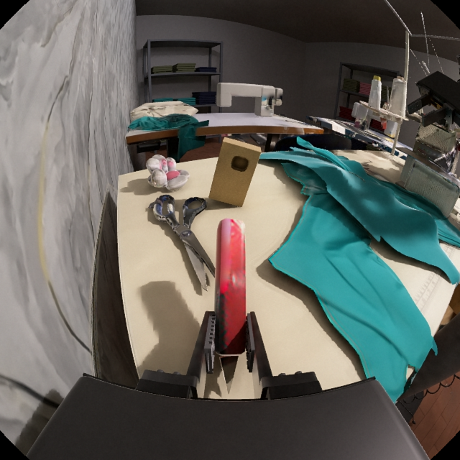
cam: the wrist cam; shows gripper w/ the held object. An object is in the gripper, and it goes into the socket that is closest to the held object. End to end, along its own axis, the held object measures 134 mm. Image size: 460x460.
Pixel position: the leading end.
[231, 221]
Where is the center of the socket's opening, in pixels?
[239, 163]
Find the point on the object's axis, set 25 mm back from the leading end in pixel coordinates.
[230, 250]
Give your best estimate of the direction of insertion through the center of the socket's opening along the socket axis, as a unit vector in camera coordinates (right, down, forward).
[0.09, -0.61, 0.79]
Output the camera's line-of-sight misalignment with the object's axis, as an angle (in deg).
63
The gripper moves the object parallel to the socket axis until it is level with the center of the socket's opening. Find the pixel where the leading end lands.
[239, 166]
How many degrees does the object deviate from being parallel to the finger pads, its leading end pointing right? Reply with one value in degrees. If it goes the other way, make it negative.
0
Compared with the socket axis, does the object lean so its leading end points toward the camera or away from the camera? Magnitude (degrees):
27° toward
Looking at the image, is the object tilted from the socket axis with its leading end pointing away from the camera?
No
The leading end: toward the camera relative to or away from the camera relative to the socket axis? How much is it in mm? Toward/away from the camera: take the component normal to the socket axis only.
3.3 mm away
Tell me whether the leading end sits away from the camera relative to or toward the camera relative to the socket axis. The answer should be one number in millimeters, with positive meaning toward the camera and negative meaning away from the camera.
-3.3
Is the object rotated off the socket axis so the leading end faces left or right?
Left
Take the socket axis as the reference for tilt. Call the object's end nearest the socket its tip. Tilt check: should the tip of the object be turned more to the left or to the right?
right
